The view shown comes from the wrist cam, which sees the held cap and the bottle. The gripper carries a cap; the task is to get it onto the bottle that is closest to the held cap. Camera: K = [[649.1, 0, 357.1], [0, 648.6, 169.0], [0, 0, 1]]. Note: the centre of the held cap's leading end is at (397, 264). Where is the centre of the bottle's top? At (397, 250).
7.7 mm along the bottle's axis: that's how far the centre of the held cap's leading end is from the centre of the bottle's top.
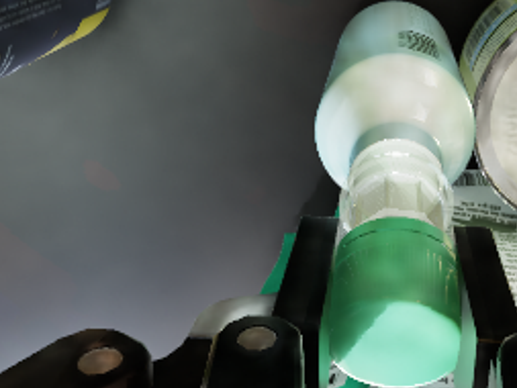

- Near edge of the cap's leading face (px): (395, 215)
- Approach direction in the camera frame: [0.05, -0.41, 0.91]
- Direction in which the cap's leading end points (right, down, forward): [0.07, -0.60, 0.80]
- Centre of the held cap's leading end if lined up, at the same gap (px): (397, 271)
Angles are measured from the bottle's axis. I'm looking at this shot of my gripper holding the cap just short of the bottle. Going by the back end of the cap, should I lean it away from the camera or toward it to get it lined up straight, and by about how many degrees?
Toward the camera, 12°
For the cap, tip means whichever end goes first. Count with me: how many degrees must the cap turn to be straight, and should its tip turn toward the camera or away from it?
12 degrees, away from the camera.
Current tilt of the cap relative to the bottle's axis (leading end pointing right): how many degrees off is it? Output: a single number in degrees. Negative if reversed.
+2
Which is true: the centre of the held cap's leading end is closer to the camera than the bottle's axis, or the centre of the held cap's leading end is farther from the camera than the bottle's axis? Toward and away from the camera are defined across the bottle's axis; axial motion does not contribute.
Closer
